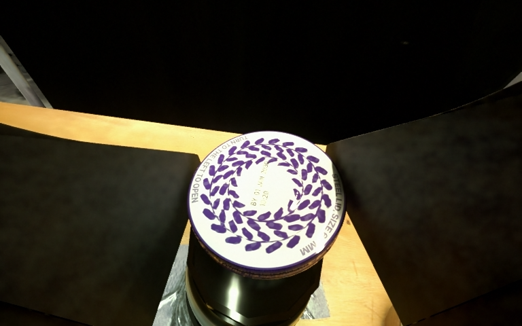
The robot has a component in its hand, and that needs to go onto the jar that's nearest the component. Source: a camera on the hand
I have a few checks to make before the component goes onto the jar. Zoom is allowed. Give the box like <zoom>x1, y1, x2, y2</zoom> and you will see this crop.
<zoom>110, 16, 420, 326</zoom>
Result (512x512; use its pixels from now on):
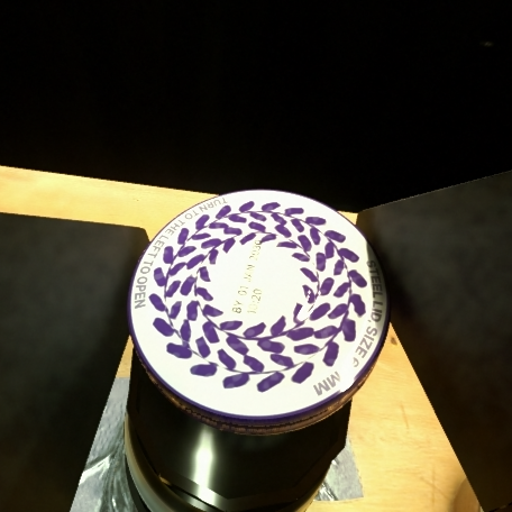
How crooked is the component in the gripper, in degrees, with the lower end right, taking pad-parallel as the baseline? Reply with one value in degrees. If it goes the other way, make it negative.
0
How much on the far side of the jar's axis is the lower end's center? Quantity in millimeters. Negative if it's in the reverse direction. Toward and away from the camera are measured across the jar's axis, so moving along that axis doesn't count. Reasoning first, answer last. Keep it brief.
Lower end at (257, 294), jar at (244, 366)
Gap along the axis ≈ 12.4 mm
Pushed straight on, it lands at (250, 317)
Its miss has a component of 48.5 px to the far side
Scale that way ≈ 3.25 px/mm
Offset = 48.5 / 3.25 = 14.9 mm
Answer: 14.9
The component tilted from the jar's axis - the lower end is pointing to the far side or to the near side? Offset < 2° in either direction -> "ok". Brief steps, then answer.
Lower end at (257, 294)
10 mm back along its center line: (255, 275)
If it were straight, that would be at (263, 272)
The difference has a component of 4.2 px to the near side
At about 3.15 px/mm, that's 4.2 / 3.15 = 1.3 mm
Its tail end leans asin(1.3 / 10) = 7° that way, so its lower end points to the far side
Answer: Far side
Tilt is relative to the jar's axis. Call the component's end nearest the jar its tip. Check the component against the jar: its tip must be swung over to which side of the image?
Left
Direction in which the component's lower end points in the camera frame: [0.06, 0.61, 0.79]
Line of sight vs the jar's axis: 23°
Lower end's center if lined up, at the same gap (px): (250, 346)
